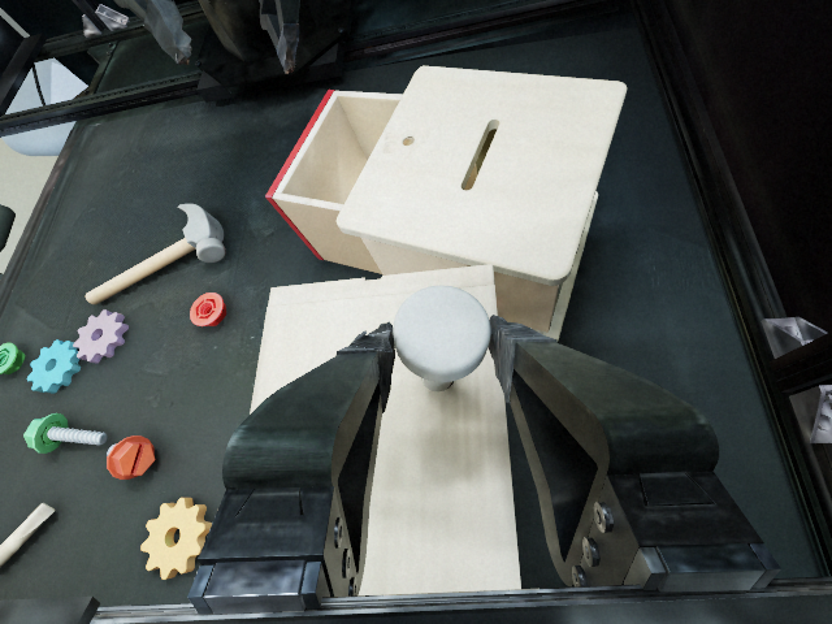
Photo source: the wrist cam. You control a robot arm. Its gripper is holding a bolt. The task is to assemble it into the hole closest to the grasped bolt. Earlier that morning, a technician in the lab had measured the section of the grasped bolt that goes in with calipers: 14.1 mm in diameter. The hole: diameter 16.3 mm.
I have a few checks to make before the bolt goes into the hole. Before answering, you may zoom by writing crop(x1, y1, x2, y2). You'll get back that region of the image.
crop(370, 300, 500, 430)
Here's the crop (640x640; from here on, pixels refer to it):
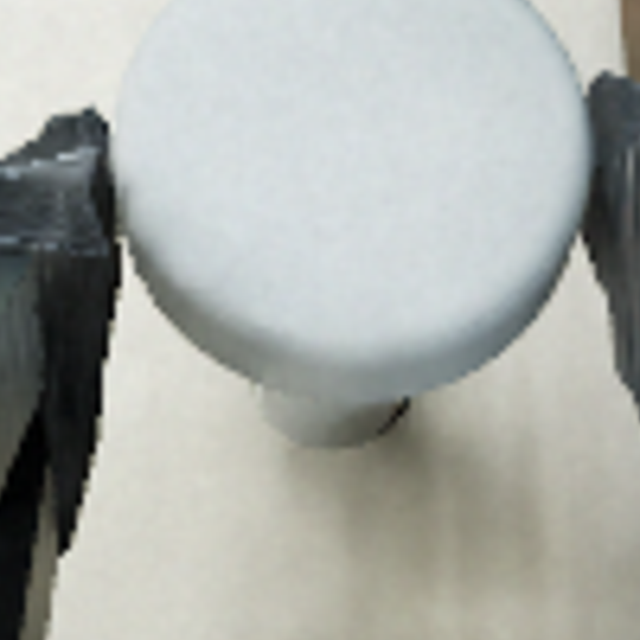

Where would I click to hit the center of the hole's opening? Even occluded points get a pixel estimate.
x=333, y=364

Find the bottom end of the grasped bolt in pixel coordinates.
x=328, y=380

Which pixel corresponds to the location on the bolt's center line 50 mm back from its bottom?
x=350, y=158

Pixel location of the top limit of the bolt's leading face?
x=327, y=311

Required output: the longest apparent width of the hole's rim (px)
171 px

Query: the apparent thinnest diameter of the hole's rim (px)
164 px

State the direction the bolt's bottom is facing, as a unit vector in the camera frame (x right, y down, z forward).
[0.02, 0.46, 0.89]

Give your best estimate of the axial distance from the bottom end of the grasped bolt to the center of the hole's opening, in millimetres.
3.3 mm

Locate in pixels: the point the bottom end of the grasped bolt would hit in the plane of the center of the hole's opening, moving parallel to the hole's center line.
x=334, y=389

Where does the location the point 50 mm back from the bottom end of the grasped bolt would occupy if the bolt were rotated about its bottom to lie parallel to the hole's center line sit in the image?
x=212, y=205

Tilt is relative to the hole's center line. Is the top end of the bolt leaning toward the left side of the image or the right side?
Right side

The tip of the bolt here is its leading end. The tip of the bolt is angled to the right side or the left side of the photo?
It is angled to the left side.

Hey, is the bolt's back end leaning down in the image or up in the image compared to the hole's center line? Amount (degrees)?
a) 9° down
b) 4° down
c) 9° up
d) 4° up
d

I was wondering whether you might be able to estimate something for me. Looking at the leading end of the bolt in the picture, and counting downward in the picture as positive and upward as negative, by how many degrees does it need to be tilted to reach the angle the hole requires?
-4°

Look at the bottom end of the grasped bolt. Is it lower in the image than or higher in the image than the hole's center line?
lower

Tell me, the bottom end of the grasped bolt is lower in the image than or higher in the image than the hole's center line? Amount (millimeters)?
lower, 2.4 mm
